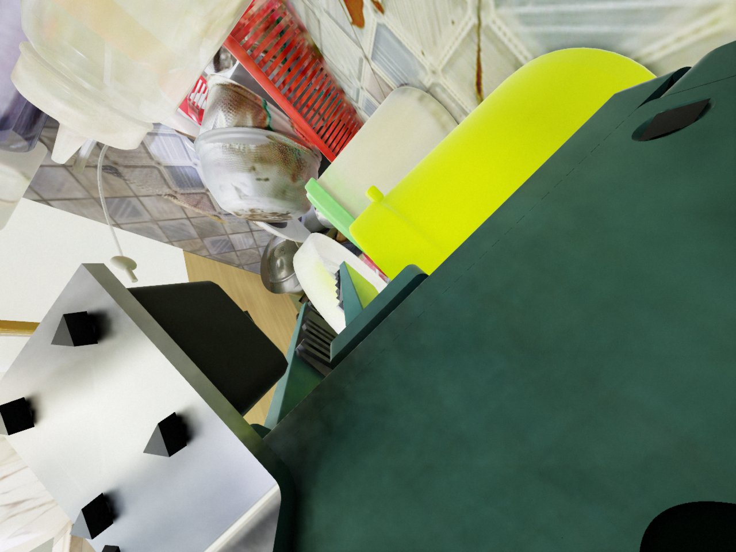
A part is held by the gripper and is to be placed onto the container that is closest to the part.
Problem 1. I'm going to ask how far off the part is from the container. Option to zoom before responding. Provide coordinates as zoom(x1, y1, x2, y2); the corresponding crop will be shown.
zoom(230, 170, 540, 480)
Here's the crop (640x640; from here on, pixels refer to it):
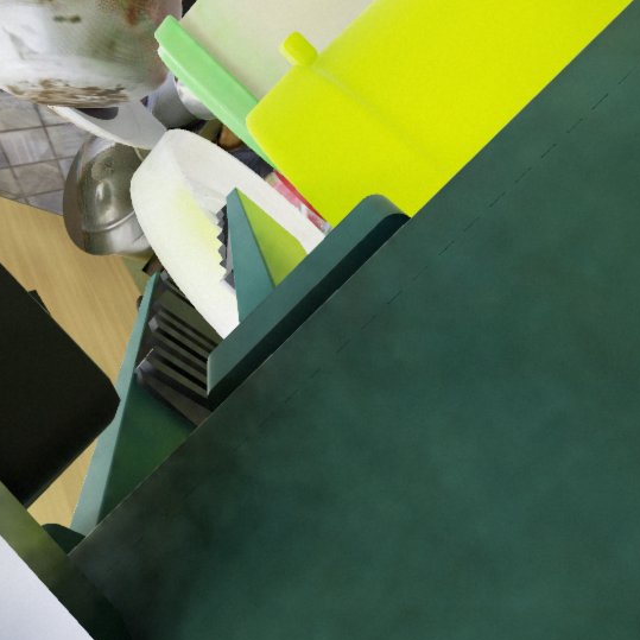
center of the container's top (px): (375, 244)
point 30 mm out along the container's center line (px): (315, 303)
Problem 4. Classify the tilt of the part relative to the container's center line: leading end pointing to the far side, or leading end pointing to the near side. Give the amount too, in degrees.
0 degrees
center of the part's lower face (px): (306, 249)
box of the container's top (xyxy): [244, 122, 518, 390]
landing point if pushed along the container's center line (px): (343, 211)
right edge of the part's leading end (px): (435, 379)
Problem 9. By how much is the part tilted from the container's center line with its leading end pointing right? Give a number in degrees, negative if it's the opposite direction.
0
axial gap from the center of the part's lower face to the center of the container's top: 0.0191 m
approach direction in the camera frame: [0.68, -0.71, -0.16]
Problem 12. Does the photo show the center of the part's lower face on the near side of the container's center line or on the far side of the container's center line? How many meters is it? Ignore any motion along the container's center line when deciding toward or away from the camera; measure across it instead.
Hard to tell from this view: somewhere between 0.0130 m to the near side and 0.0080 m to the far side. I'd look again from closer, or from another side.
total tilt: 1 degree
